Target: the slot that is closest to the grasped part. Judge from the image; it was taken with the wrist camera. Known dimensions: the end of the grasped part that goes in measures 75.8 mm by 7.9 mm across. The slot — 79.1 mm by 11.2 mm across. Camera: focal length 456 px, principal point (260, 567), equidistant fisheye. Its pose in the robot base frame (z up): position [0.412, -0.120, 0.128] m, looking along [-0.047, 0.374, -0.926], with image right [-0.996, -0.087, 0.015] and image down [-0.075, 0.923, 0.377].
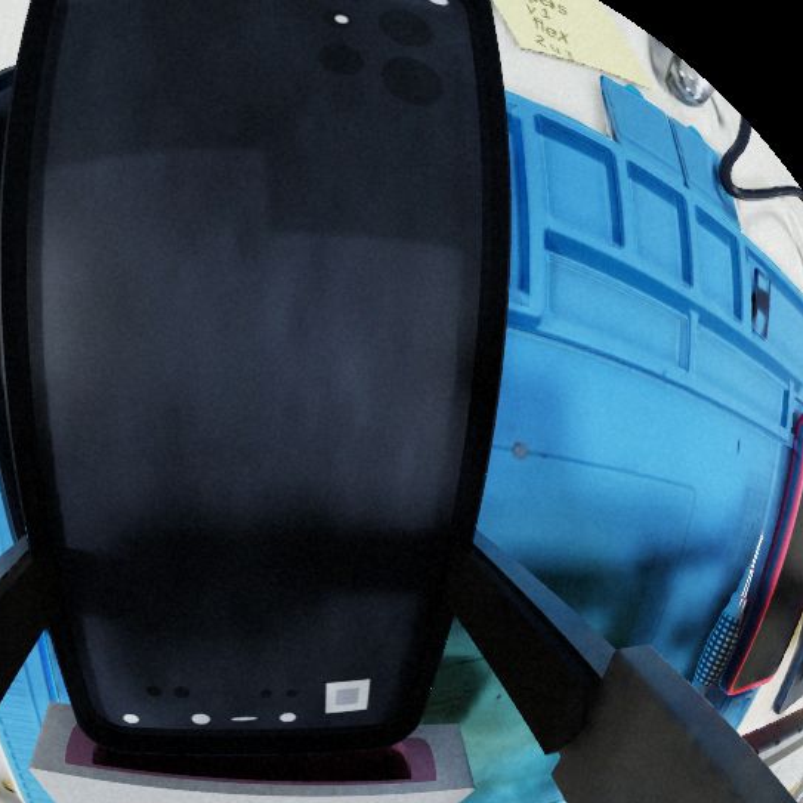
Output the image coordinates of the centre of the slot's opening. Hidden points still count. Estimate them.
(255, 759)
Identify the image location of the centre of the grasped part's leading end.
(249, 745)
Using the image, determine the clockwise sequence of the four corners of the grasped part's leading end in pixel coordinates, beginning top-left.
(111, 729), (385, 727), (393, 750), (104, 753)
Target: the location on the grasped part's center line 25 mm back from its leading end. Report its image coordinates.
(250, 663)
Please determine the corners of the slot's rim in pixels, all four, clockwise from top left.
(99, 724), (405, 741), (412, 779), (90, 763)
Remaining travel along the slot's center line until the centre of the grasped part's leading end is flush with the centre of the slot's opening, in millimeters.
7 mm
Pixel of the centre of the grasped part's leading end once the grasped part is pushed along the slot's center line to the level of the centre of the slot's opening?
(247, 758)
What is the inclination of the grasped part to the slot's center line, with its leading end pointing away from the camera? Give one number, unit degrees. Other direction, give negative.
-12
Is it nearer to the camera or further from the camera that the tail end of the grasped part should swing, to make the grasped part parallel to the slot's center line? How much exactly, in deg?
12° nearer
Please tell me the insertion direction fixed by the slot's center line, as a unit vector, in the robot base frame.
[0.00, 0.95, -0.32]
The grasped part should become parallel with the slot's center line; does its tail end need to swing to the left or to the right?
Right
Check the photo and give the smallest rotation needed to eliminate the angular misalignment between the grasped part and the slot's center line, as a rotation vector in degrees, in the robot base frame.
[-12, -1, -4]
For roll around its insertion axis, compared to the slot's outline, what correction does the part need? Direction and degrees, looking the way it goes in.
Clockwise 2°
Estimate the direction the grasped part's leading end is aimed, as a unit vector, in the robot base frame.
[-0.07, 0.99, -0.11]
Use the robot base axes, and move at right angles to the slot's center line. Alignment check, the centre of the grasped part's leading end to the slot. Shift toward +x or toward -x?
-x
